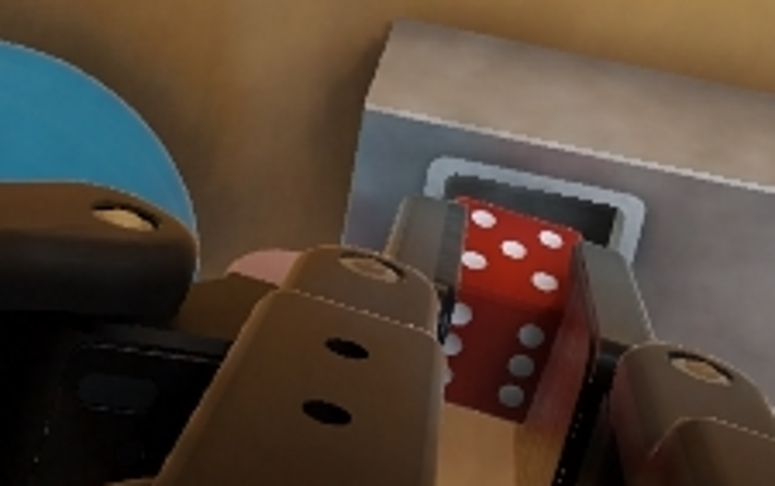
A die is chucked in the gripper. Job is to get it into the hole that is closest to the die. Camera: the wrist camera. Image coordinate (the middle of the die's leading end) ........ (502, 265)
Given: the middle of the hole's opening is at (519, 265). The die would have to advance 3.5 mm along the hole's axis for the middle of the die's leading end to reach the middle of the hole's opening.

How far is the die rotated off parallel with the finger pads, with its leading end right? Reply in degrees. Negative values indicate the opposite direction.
1
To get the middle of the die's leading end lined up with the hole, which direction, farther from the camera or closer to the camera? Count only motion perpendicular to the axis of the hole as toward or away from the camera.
farther
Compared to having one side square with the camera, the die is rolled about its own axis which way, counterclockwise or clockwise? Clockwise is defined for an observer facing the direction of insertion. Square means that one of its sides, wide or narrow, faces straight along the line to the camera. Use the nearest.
clockwise
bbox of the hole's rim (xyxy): [416, 170, 628, 355]
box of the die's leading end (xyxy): [421, 189, 586, 339]
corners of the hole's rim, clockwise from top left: (445, 170), (628, 208), (590, 355), (416, 319)
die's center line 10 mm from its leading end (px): (491, 321)
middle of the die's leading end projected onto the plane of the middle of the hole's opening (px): (505, 246)
